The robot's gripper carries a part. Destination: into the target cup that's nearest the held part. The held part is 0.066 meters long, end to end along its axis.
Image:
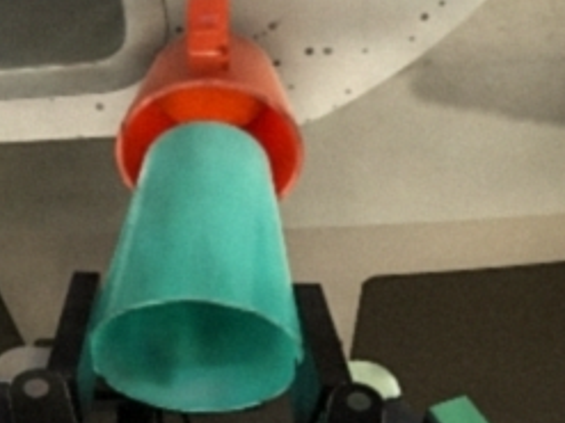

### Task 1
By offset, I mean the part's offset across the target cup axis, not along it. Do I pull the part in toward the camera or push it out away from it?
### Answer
Push it out away from the camera, 5.0 mm.
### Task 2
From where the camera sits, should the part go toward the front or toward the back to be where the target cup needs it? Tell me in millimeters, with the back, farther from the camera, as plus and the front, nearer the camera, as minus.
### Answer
+5.0 mm
